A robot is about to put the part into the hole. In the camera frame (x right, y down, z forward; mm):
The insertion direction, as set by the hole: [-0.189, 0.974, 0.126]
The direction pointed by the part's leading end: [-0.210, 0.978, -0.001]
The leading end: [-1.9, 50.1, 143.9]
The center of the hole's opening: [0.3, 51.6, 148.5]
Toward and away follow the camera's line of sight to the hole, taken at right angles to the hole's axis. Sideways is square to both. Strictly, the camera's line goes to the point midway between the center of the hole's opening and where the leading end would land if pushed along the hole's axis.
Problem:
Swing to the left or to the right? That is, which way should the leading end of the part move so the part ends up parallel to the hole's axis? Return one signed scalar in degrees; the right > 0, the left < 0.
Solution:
1

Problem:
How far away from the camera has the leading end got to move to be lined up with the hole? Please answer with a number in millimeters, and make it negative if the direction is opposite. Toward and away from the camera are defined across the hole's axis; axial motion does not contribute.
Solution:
5

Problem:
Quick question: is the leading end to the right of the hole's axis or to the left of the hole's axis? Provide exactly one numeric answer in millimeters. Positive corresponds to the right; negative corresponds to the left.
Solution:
-2

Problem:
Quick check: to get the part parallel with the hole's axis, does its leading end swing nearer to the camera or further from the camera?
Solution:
further
